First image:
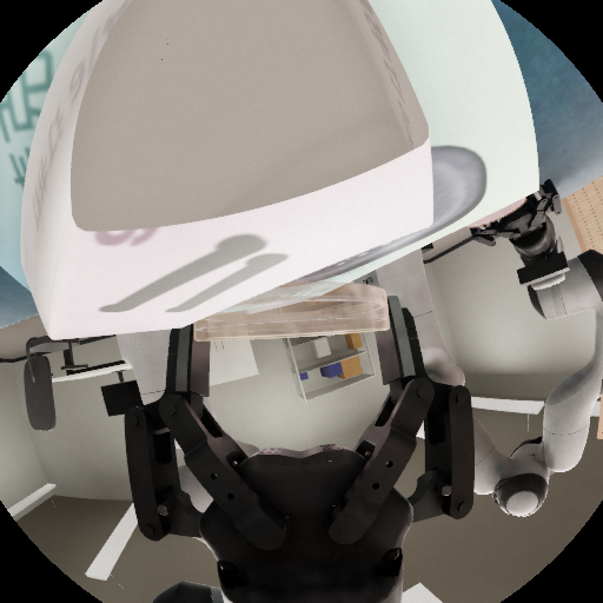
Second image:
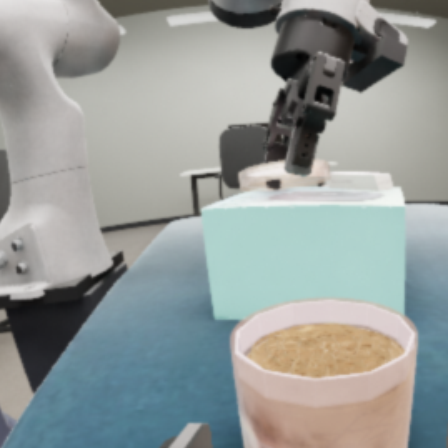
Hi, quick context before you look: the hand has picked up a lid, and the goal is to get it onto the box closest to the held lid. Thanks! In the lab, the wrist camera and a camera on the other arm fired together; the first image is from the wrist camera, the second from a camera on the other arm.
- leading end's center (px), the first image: (290, 303)
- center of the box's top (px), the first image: (282, 260)
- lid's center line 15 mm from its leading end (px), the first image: (292, 337)
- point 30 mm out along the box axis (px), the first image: (307, 348)
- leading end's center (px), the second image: (285, 184)
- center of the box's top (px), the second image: (316, 192)
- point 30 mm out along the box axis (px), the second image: (315, 161)
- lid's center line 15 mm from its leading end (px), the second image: (283, 168)
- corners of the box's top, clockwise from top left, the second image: (200, 207), (259, 187), (400, 186), (405, 204)
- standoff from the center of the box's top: 10 mm
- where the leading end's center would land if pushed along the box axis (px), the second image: (285, 195)
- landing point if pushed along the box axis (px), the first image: (284, 281)

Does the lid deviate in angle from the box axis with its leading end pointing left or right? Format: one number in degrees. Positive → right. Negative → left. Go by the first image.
12

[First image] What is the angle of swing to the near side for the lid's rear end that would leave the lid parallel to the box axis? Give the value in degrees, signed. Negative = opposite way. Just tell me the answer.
0

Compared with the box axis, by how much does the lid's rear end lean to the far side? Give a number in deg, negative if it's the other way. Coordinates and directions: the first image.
0

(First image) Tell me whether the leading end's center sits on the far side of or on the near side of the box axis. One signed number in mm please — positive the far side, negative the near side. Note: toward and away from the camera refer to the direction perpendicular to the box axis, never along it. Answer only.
29

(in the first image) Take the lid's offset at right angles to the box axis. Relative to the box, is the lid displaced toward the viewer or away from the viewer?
Away from the viewer
